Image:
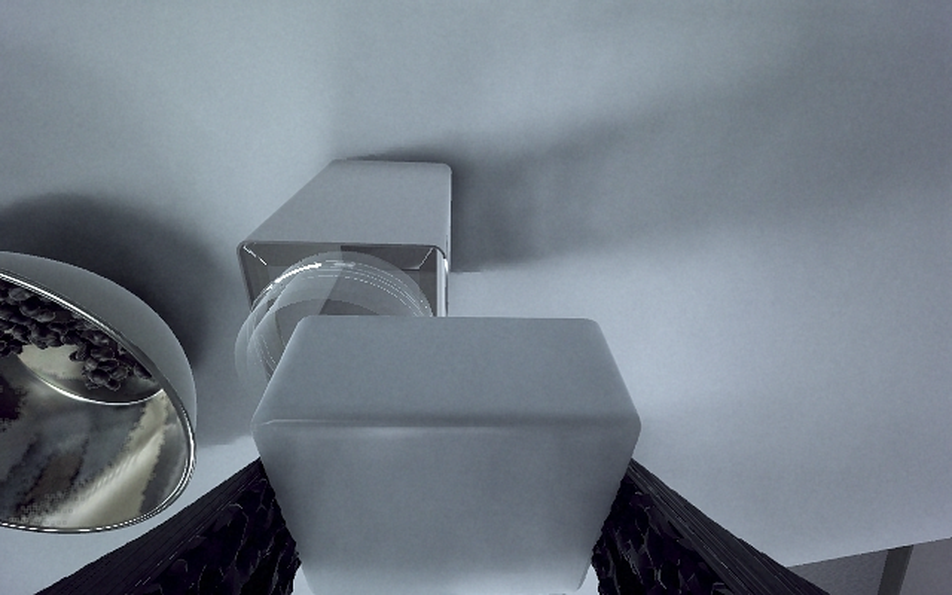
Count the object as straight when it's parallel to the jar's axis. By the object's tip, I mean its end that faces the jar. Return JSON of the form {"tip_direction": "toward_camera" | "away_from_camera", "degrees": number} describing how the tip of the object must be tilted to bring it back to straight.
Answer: {"tip_direction": "away_from_camera", "degrees": 5}

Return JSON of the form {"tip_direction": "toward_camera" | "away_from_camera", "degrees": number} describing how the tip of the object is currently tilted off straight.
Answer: {"tip_direction": "toward_camera", "degrees": 5}

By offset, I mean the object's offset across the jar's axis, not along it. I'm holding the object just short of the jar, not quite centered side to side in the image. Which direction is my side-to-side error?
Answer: Rightward.

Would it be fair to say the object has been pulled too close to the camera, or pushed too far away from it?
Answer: pulled

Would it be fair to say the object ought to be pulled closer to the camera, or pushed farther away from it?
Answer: pushed
